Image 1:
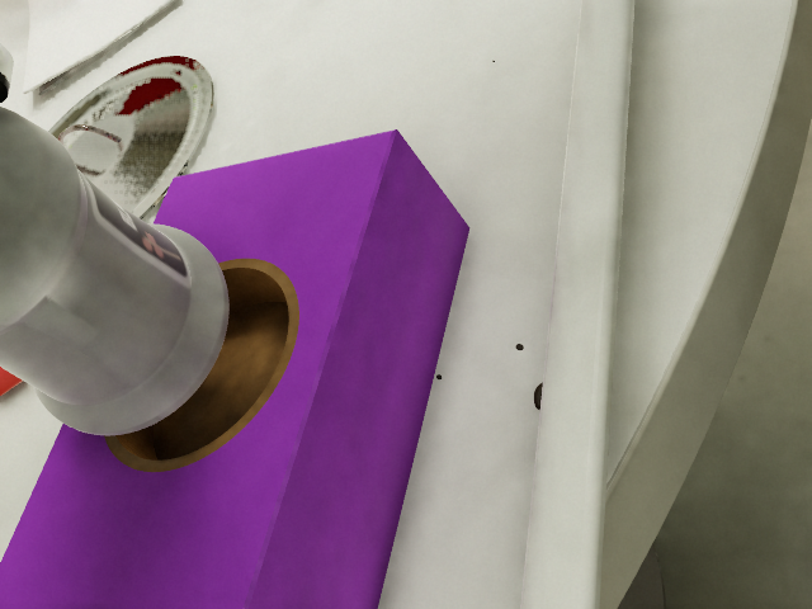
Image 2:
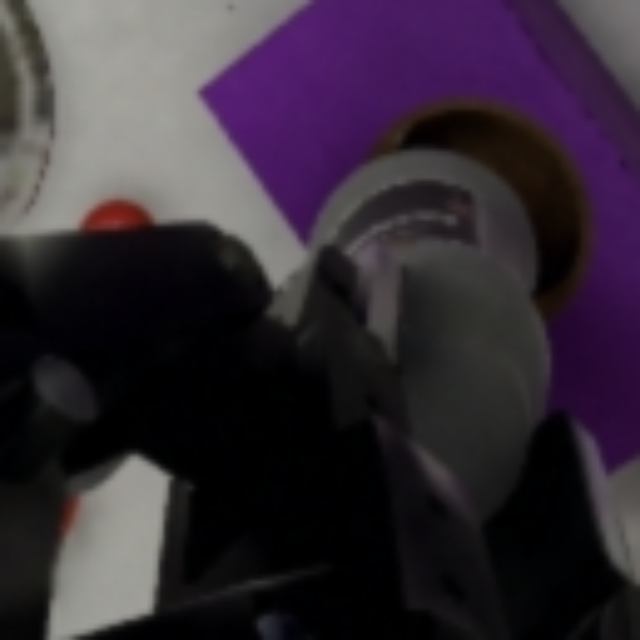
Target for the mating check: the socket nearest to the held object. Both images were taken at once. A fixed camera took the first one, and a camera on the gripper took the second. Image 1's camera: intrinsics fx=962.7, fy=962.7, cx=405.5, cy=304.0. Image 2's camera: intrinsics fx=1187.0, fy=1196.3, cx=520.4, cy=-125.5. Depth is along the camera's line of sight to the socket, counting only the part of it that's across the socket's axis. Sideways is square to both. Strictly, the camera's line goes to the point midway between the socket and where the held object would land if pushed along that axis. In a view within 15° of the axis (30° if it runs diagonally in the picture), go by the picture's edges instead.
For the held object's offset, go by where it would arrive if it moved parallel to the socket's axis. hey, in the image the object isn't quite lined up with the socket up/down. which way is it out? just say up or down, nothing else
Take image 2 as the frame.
down
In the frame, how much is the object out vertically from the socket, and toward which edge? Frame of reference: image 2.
4.4 mm, toward the bottom edge
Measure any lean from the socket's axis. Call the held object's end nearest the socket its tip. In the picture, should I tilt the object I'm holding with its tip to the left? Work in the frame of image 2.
No
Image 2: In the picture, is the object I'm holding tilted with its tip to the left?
Yes
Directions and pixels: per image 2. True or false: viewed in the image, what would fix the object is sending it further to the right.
True
